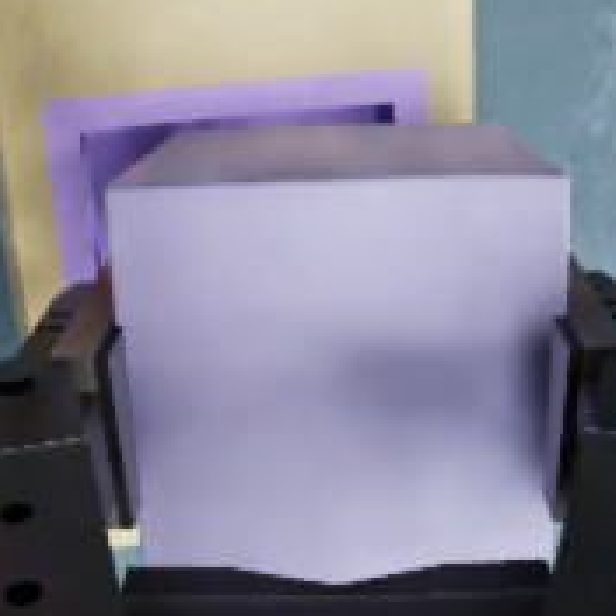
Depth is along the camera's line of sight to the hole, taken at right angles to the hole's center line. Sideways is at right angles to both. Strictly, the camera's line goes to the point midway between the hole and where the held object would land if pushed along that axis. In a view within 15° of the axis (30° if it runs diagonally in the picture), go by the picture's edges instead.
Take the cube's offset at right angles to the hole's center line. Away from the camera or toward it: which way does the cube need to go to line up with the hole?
toward
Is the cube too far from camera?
Yes
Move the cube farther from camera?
No
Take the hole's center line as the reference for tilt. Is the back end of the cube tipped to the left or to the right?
left
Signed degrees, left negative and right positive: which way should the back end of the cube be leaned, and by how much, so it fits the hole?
+8.7°
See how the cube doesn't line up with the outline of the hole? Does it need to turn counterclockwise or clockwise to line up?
counterclockwise
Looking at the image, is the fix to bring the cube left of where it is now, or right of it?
The fix is to bring it left.
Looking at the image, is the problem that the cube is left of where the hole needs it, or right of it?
It's right of it.
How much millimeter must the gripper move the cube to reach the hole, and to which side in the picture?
13 mm to the left
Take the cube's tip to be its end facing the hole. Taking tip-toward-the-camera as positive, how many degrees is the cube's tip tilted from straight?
-10.5 degrees
